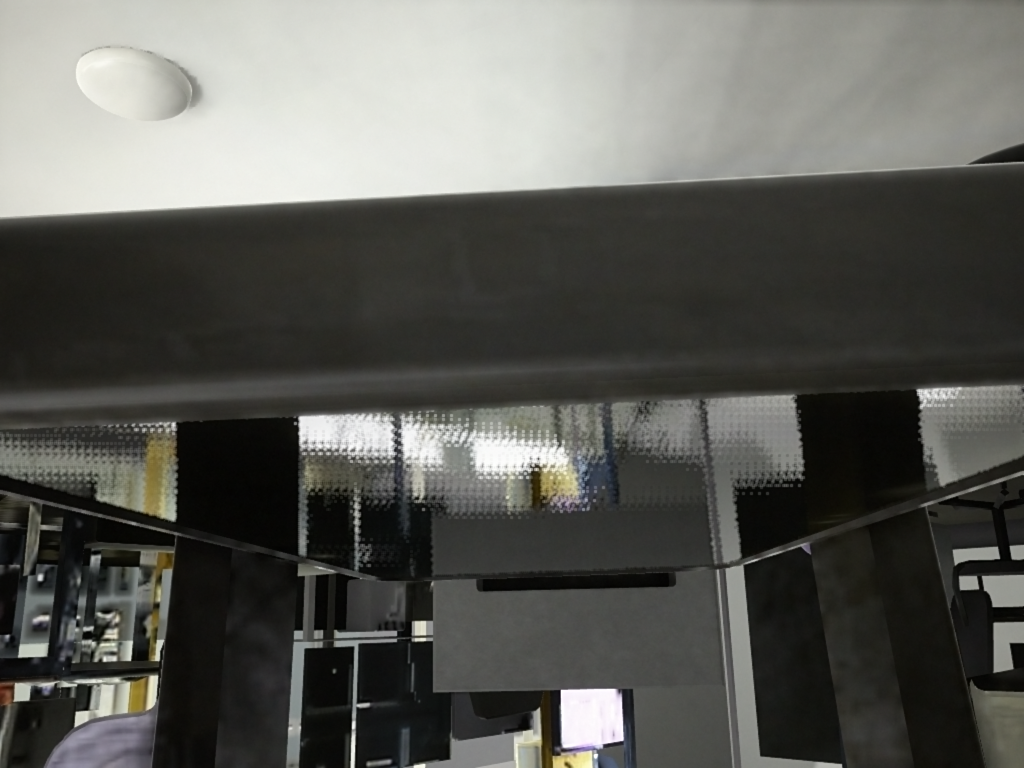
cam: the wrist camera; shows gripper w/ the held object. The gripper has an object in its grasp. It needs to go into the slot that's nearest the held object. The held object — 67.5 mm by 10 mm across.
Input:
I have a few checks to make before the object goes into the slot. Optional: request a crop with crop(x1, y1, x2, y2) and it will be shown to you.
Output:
crop(240, 280, 700, 740)
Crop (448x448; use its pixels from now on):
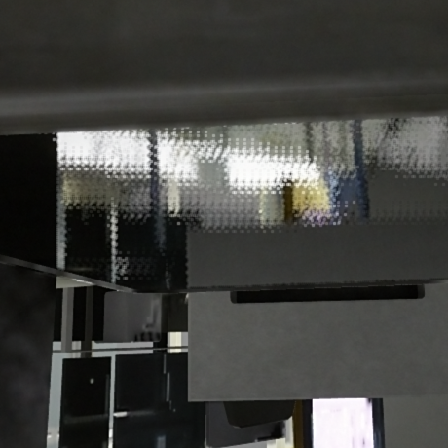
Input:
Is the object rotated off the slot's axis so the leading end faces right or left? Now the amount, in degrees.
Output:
1° left
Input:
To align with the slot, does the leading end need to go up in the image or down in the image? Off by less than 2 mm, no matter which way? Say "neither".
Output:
up
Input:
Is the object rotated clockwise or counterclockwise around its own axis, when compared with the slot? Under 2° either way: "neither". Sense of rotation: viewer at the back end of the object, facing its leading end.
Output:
neither
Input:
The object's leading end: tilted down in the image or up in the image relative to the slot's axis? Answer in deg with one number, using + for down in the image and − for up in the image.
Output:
0
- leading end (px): (302, 264)
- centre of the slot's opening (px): (326, 284)
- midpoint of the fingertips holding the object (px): (295, 145)
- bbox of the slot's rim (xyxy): [229, 264, 425, 303]
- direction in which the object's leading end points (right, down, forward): [0.05, 0.27, 0.96]
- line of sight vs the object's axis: 5°
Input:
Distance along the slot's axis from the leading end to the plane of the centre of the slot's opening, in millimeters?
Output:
Hard to tell when looking along the axis: probably 117 to 149 mm. A side view would settle it.
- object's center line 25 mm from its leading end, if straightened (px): (299, 252)
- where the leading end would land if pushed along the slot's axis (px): (312, 296)
